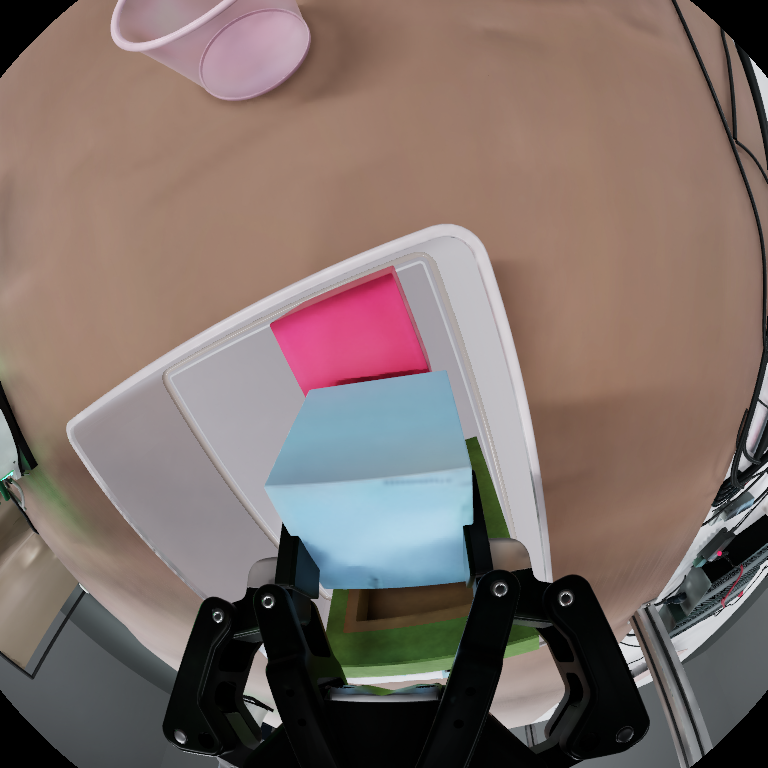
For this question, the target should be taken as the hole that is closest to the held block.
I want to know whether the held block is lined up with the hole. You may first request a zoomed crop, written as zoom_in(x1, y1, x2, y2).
zoom_in(220, 320, 580, 680)
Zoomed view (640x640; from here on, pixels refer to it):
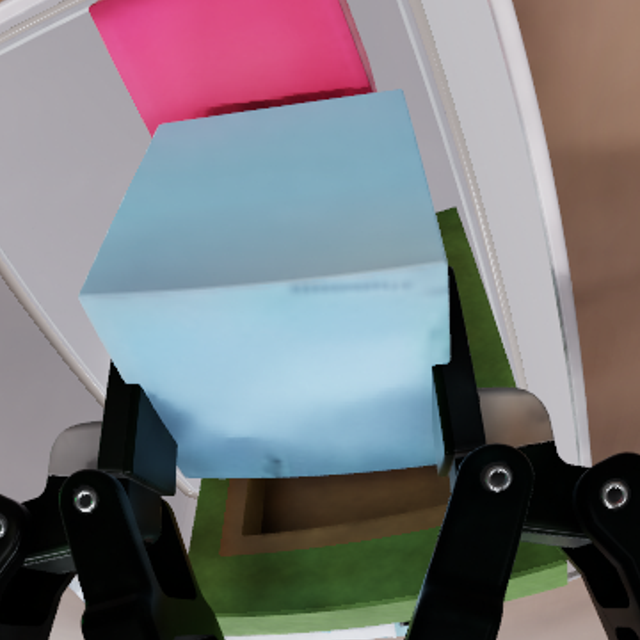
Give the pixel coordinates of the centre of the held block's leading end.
(316,373)
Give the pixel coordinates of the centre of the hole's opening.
(348,432)
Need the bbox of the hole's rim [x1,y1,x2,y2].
[241, 335, 467, 536]
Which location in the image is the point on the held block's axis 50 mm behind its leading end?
(277,220)
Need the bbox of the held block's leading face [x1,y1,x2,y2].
[184, 279, 451, 479]
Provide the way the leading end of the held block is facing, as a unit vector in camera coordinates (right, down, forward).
[0.18, 0.88, 0.44]
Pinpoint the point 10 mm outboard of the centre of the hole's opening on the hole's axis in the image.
(337,413)
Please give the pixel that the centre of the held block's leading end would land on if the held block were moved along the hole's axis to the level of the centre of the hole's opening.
(353,442)
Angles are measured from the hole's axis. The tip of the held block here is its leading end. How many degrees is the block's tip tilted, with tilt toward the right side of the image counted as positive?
-8°
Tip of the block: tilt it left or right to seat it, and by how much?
Right by 8°
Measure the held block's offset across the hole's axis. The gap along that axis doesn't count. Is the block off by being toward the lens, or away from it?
Toward the lens, 4.2 mm.
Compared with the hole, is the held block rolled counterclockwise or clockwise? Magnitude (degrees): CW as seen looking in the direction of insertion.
Clockwise, 1 degree
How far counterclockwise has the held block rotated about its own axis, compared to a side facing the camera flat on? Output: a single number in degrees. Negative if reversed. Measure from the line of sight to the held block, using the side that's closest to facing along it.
-12
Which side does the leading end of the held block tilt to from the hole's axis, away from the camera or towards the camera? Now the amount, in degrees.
Away, 7 degrees
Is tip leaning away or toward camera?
away
